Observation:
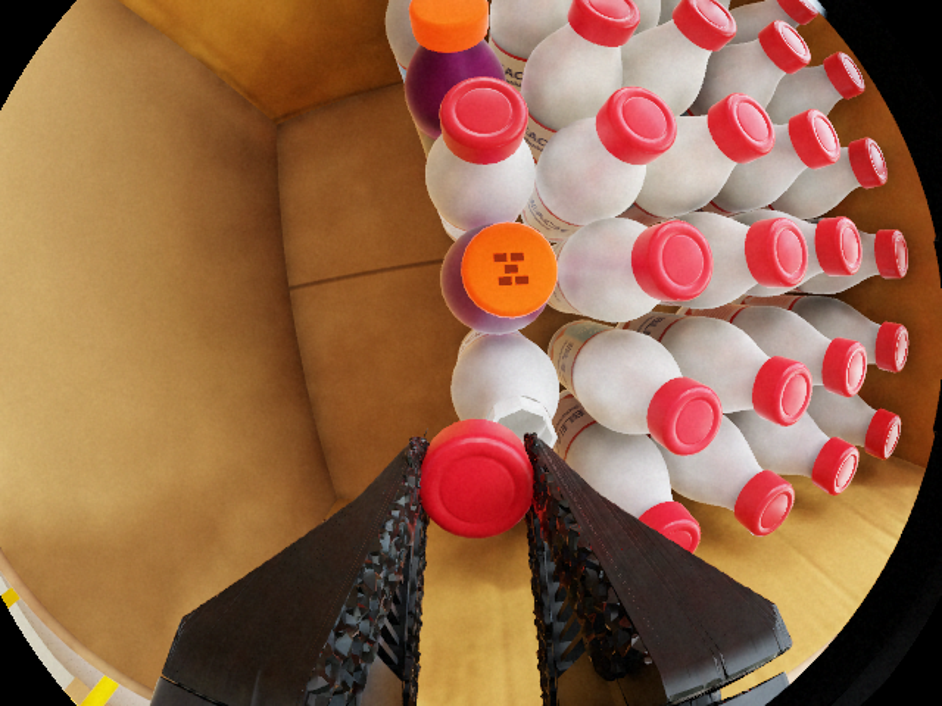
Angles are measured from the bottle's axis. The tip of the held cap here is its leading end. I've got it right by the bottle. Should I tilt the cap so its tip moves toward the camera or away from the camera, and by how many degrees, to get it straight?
Tip toward the camera, 6°
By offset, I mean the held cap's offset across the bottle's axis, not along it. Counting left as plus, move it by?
-15 mm
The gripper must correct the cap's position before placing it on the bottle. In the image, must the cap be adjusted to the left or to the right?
To the right
